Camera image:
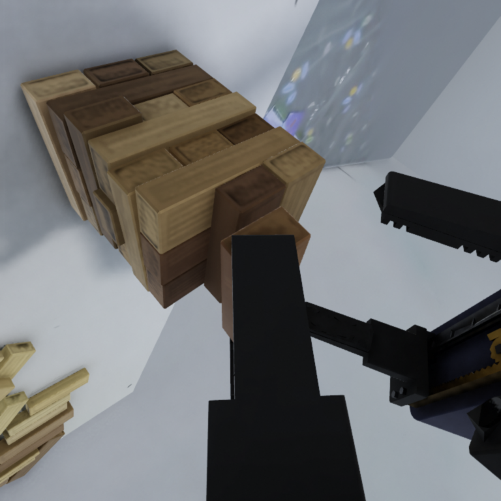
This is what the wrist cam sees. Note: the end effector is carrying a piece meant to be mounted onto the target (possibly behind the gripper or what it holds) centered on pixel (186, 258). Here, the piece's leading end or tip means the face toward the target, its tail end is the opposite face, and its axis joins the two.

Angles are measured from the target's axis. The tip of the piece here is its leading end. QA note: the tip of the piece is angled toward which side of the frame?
Right

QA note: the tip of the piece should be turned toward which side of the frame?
Left

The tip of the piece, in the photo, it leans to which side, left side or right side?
right

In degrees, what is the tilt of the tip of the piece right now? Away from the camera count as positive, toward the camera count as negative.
+4°

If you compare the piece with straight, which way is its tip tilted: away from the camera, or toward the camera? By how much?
Away from the camera, 4 degrees

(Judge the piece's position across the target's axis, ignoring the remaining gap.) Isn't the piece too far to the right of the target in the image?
Yes

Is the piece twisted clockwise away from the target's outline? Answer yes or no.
No

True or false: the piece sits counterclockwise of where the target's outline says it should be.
True.

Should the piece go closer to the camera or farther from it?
Farther
